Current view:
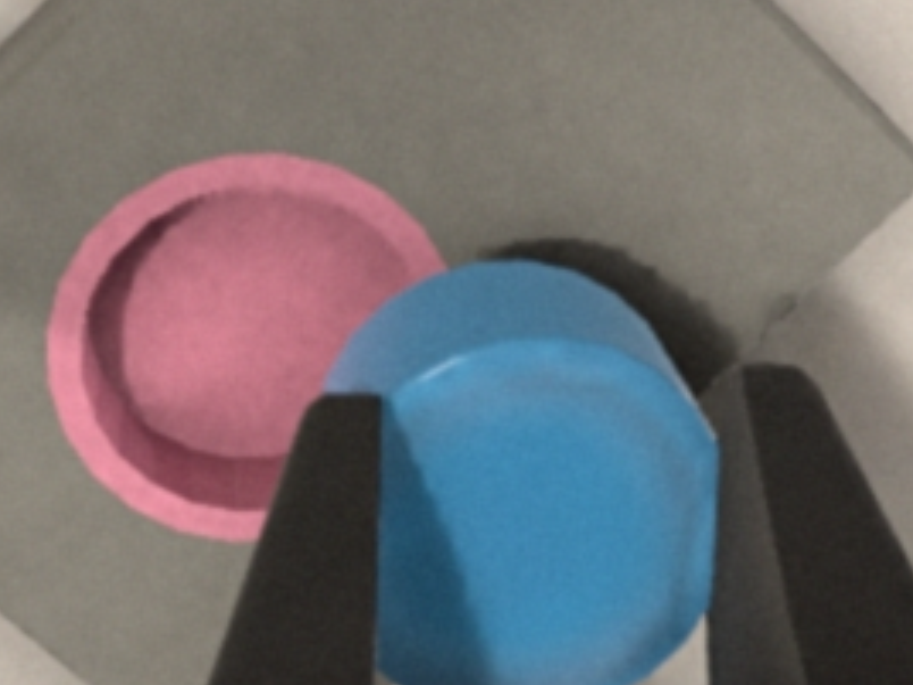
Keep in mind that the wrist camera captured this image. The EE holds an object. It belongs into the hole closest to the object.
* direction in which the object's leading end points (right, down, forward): [-0.11, -0.21, 0.97]
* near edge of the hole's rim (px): [226, 187]
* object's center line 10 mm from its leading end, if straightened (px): [522, 523]
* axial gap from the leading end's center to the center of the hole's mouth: 15 mm
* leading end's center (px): [496, 431]
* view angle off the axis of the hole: 23.5°
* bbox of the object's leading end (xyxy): [311, 255, 678, 601]
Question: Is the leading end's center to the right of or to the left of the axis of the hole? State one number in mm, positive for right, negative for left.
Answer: 12
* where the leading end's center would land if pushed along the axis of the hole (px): [463, 316]
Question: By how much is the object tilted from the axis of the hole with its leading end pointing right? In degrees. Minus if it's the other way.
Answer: -0.8
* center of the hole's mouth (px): [256, 351]
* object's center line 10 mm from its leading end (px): [525, 521]
